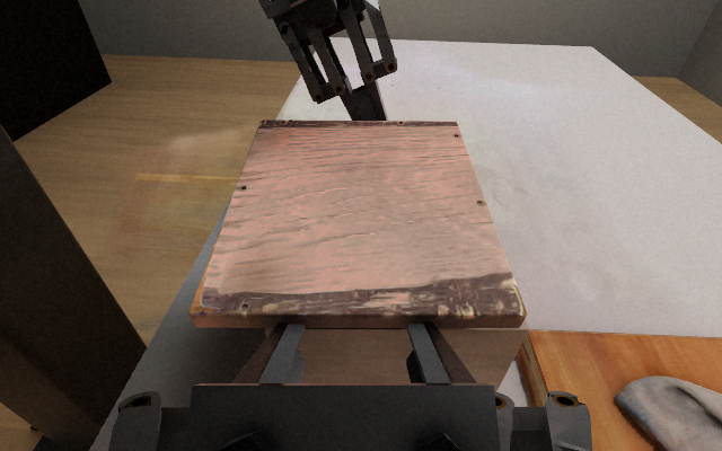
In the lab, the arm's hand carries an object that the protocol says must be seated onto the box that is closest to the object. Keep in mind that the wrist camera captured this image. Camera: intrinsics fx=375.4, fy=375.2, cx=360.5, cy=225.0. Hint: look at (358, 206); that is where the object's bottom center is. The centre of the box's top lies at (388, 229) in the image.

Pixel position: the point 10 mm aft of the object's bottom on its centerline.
(358, 193)
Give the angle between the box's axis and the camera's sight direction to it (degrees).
49°
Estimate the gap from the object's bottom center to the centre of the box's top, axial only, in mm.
37.6 mm
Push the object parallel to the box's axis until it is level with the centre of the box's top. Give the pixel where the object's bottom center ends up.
(358, 250)
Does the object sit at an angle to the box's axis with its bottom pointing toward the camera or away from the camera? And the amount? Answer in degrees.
away, 4°
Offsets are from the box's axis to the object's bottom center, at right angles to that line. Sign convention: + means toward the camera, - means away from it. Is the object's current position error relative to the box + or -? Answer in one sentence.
The error is +.
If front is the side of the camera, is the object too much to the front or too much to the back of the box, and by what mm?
Too much to the front, 22.9 mm.
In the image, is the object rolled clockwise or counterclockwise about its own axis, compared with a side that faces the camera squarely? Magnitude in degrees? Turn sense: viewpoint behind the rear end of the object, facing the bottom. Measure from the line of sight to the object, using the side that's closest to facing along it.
0°
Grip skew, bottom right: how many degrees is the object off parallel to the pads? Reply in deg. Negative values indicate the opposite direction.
0
